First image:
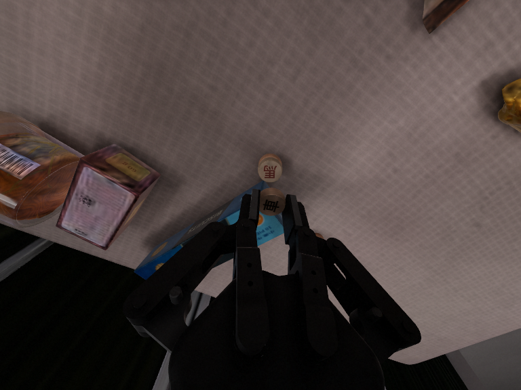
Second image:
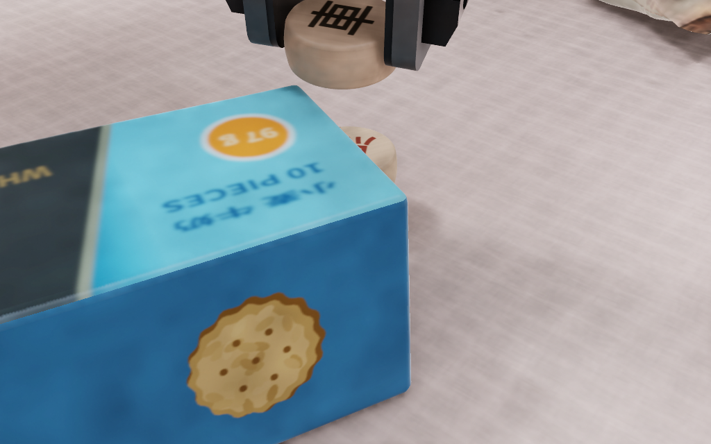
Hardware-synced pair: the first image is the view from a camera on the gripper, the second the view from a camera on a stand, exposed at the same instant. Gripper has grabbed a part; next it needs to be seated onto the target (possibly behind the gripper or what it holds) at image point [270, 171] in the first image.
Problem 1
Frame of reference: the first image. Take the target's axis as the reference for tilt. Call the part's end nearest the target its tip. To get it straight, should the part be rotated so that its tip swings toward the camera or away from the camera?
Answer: Away from the camera
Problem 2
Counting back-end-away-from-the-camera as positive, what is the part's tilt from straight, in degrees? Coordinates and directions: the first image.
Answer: 7 degrees
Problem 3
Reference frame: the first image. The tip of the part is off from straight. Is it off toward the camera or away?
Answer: toward
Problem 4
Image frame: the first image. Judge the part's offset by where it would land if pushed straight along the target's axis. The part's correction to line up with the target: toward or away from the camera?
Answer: Toward
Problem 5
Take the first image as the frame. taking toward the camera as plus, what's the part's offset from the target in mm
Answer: -12.9 mm
